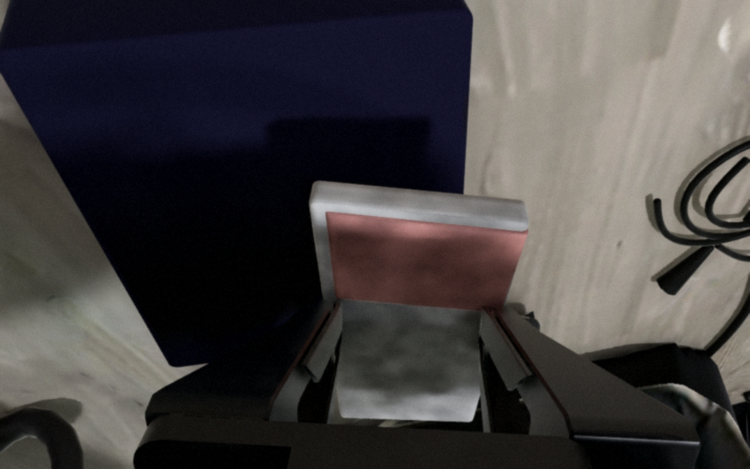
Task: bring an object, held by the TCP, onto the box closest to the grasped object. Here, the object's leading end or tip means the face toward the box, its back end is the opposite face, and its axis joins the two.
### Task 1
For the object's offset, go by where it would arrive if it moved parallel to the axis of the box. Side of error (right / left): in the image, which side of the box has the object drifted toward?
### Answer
Right

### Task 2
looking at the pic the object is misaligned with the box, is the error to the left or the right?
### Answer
to the right

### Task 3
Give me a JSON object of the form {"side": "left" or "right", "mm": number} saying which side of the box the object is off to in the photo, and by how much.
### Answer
{"side": "right", "mm": 31}

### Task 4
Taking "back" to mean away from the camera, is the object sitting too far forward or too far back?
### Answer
too far forward

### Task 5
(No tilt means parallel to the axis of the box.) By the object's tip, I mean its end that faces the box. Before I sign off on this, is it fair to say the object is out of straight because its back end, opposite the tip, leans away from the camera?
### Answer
No

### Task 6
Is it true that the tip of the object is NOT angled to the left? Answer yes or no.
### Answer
yes

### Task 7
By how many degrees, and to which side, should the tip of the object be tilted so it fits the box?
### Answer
15° to the left

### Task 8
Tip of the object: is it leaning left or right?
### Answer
Right.
